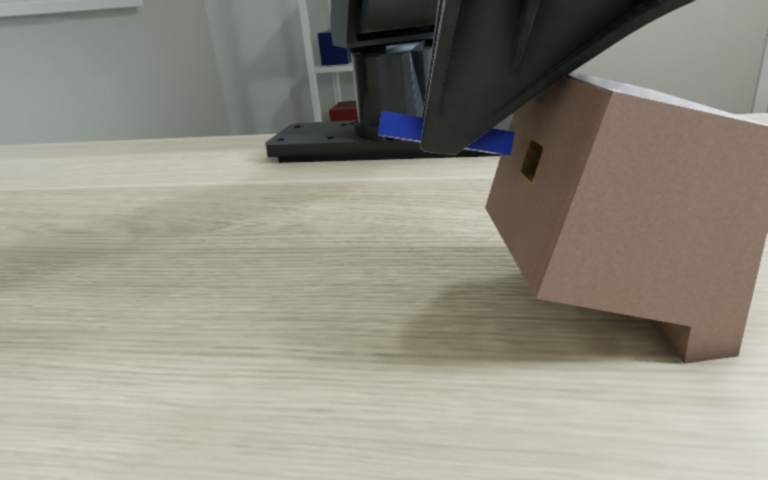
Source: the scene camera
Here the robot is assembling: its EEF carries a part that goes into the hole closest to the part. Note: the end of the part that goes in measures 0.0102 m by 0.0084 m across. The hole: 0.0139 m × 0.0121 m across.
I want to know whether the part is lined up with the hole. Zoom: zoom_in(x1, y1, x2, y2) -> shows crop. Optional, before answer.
zoom_in(440, 70, 570, 200)
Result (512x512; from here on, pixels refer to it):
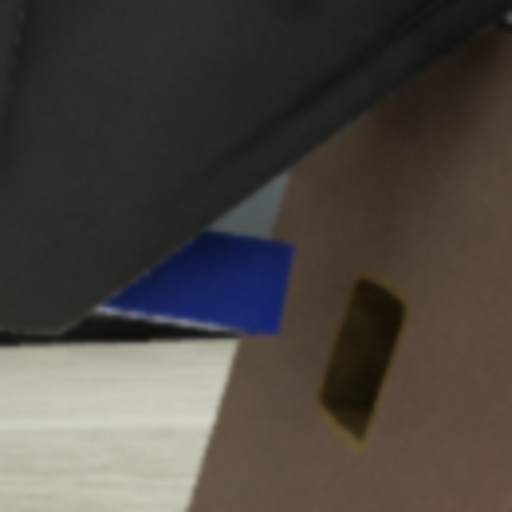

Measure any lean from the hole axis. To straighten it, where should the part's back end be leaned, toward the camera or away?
It should be leaned toward the camera.

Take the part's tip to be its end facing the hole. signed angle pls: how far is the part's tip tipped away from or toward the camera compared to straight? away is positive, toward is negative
-5°

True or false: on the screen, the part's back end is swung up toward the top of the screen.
False

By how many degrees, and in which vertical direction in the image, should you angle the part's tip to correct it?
3° down

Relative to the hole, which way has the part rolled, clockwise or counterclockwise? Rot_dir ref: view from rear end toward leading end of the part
Counterclockwise

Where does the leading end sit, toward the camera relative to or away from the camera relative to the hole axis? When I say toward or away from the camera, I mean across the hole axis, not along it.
Away

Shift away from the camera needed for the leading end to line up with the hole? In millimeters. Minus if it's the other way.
-5.3

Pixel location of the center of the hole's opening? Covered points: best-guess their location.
(360, 356)

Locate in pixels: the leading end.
(276, 291)

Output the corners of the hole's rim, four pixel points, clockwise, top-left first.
(360, 268), (407, 307), (360, 448), (318, 400)

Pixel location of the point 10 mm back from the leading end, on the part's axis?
(162, 273)

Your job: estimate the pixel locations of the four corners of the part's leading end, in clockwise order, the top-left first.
(272, 249), (297, 243), (280, 335), (256, 336)

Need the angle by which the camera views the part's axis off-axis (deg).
78°

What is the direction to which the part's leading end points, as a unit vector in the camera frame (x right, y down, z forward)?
[0.99, 0.15, 0.01]

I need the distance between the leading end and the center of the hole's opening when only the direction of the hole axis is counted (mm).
6.9 mm

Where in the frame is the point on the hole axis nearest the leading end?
(283, 340)

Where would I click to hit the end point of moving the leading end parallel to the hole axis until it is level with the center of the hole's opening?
(352, 307)

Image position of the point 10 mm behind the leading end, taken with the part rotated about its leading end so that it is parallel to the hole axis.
(165, 267)
